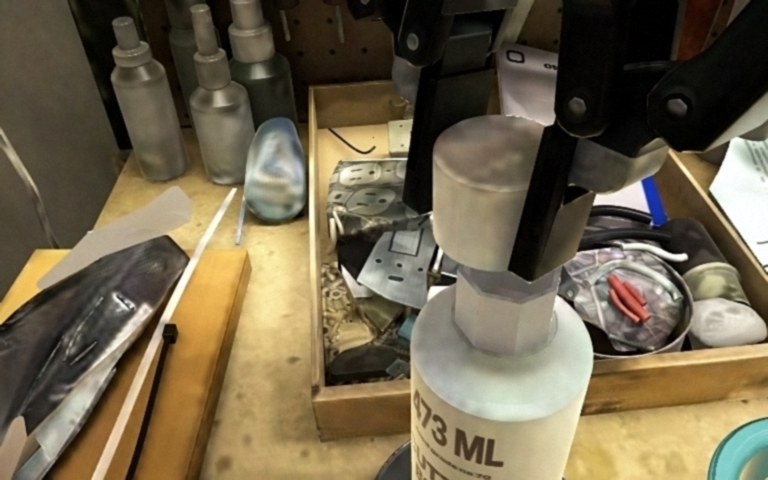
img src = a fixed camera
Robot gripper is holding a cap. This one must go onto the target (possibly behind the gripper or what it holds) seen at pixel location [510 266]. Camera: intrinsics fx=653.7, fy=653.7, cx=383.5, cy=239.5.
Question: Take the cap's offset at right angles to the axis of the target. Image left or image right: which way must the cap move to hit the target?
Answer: Image right

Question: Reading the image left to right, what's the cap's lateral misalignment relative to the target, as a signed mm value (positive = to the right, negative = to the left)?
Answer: -5.1 mm

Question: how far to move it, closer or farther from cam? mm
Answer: closer, 8.6 mm
